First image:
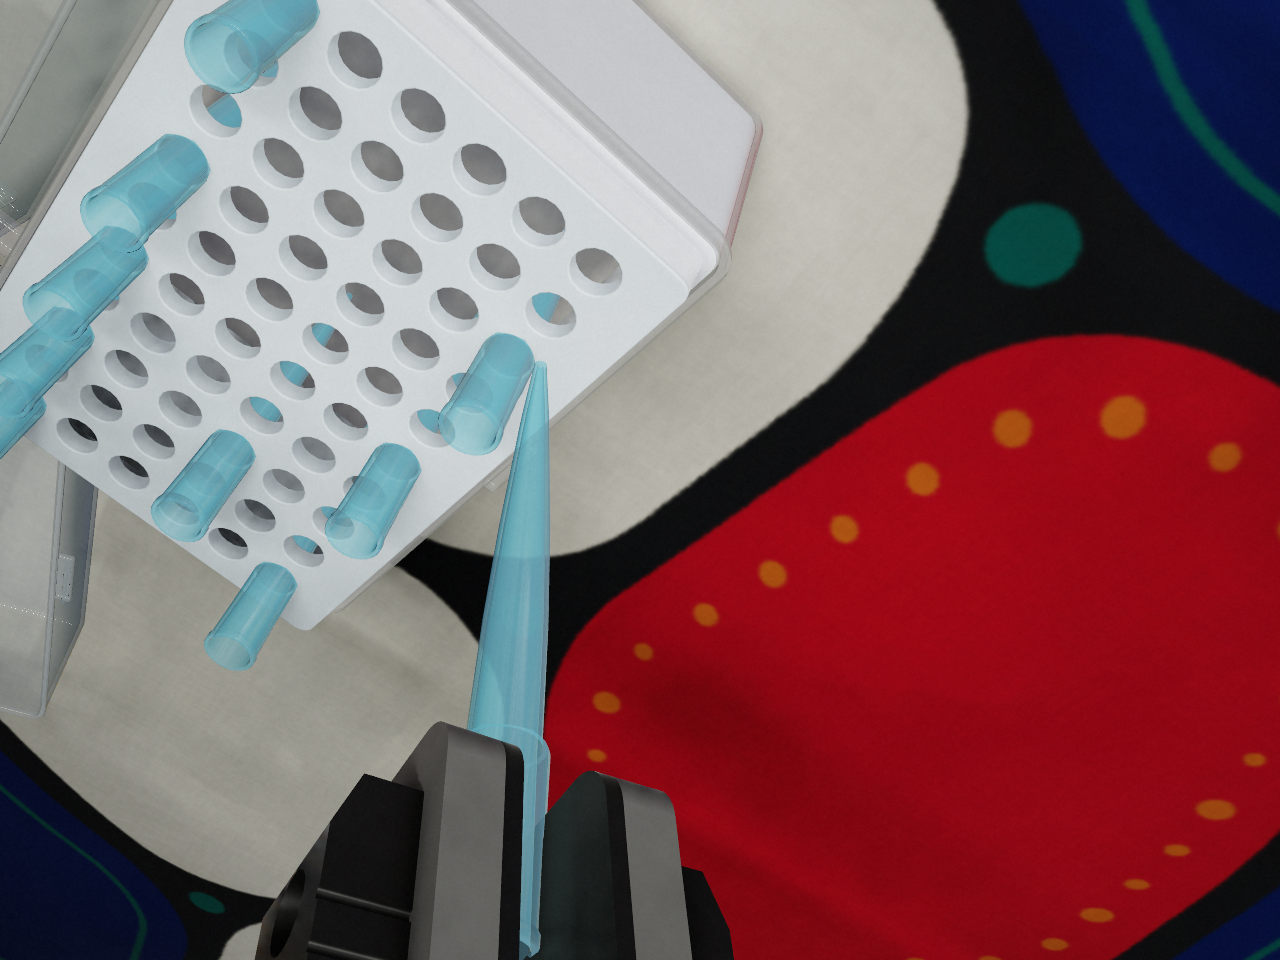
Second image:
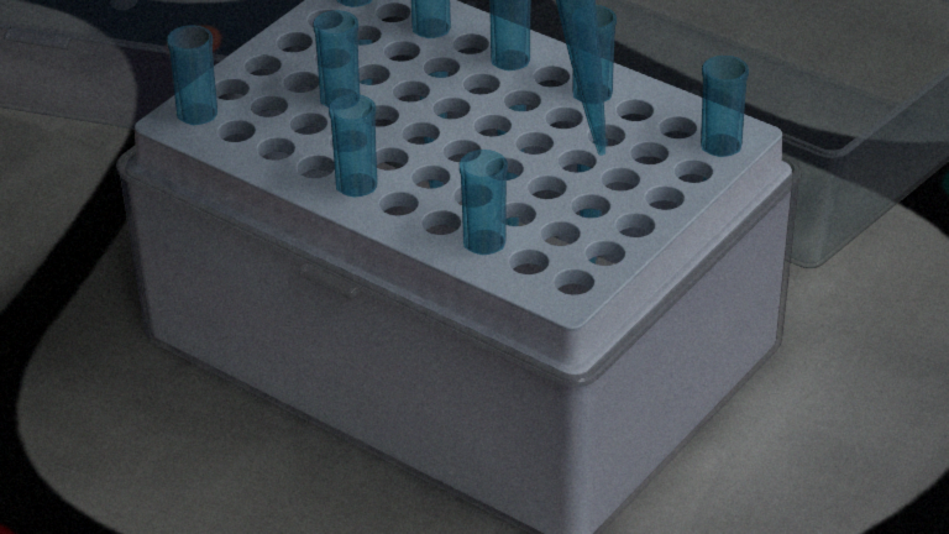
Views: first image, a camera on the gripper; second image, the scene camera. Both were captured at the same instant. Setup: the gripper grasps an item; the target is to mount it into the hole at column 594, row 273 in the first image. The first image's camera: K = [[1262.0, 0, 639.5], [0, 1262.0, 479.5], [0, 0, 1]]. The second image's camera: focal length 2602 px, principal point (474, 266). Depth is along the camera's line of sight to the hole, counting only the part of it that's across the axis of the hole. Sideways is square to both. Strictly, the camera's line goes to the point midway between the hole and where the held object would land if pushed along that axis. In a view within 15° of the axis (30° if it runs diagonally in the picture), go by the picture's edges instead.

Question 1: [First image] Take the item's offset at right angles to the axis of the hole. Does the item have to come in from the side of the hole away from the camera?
No

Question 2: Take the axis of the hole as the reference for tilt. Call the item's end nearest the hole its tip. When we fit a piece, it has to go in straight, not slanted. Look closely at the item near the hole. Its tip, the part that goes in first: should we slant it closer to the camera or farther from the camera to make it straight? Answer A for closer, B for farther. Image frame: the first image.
B

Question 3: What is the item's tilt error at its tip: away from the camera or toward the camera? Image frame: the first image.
The tip is off by 4° toward the camera.

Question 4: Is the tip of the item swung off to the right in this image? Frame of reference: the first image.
No.
